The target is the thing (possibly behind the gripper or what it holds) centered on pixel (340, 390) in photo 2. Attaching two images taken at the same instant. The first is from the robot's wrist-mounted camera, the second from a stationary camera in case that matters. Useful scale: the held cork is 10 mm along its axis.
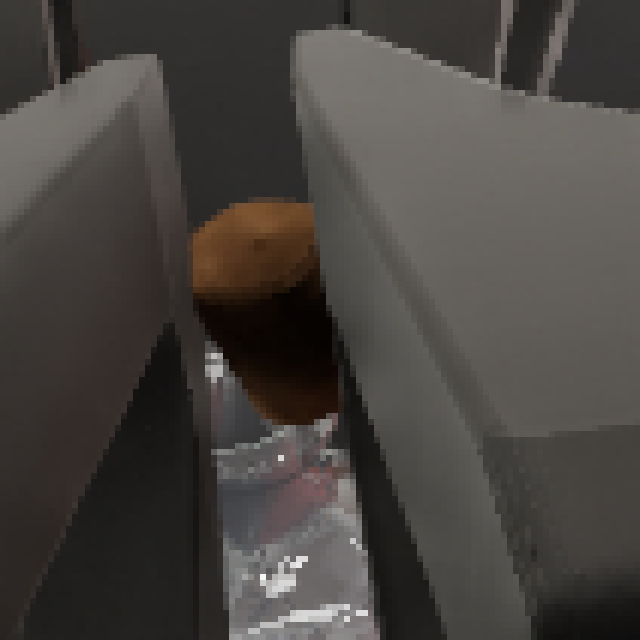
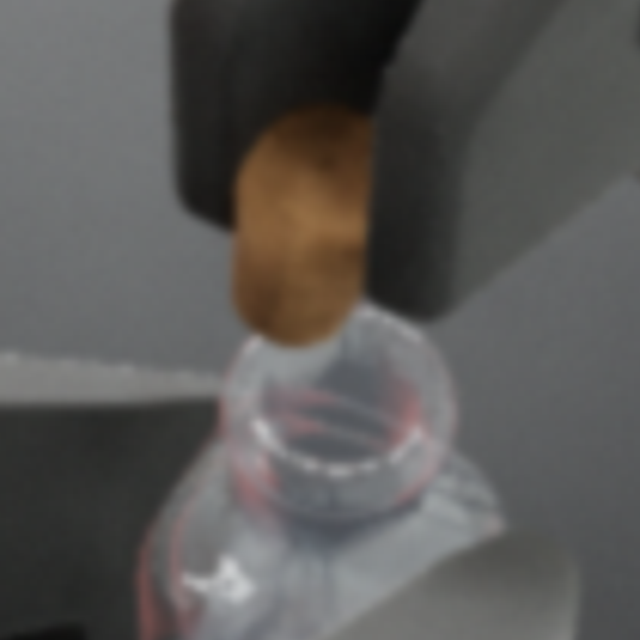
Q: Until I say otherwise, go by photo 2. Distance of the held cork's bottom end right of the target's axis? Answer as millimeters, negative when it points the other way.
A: -2.7
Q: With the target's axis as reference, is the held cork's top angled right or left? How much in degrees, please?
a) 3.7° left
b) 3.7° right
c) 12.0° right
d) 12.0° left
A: c
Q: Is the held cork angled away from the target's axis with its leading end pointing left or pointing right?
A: left
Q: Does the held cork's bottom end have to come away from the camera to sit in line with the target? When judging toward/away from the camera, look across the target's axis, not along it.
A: no
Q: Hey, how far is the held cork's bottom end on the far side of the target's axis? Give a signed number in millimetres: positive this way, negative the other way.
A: 3.6
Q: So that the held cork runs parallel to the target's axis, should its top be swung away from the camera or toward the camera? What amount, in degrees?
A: 3.9° away
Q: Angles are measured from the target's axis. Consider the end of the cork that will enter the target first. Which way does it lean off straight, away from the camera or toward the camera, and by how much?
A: Away from the camera, 3.9°
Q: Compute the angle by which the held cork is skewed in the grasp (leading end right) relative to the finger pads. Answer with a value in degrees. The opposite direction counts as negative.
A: -10.2
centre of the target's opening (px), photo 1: [230, 397]
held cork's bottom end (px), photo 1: [310, 395]
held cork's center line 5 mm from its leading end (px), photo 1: [279, 321]
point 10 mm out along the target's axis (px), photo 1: [209, 234]
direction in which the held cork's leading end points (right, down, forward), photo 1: [0.31, 0.84, 0.45]
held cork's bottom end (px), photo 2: [285, 305]
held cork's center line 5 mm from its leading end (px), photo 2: [311, 237]
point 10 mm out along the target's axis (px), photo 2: [350, 232]
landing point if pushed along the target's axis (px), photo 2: [284, 321]
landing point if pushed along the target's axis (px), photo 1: [313, 414]
